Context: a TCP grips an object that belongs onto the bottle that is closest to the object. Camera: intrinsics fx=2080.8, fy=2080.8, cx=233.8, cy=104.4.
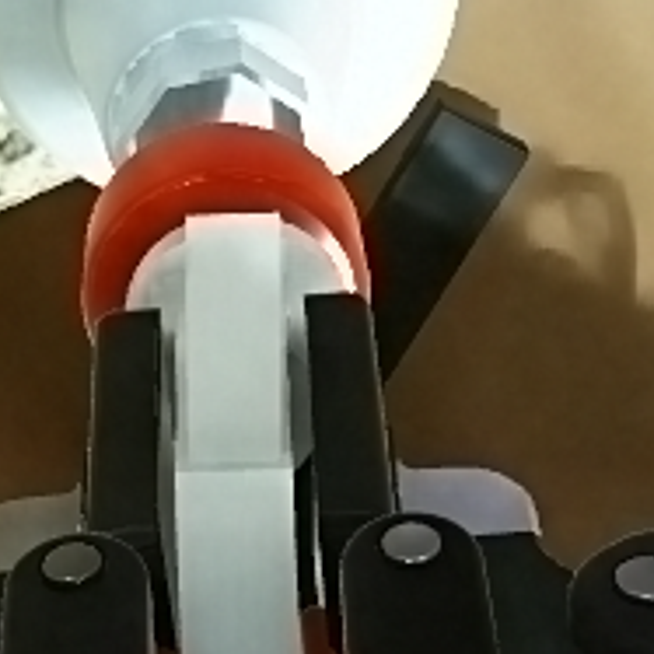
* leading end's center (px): (223, 250)
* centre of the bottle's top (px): (220, 162)
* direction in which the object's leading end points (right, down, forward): [-0.03, -0.35, 0.94]
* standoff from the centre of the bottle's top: 23.7 mm
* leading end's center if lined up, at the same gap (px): (223, 233)
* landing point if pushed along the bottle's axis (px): (220, 178)
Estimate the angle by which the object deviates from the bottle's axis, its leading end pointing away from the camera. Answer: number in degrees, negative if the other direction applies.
-1
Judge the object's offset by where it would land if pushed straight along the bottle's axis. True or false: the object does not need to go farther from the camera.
True
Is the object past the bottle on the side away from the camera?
Yes
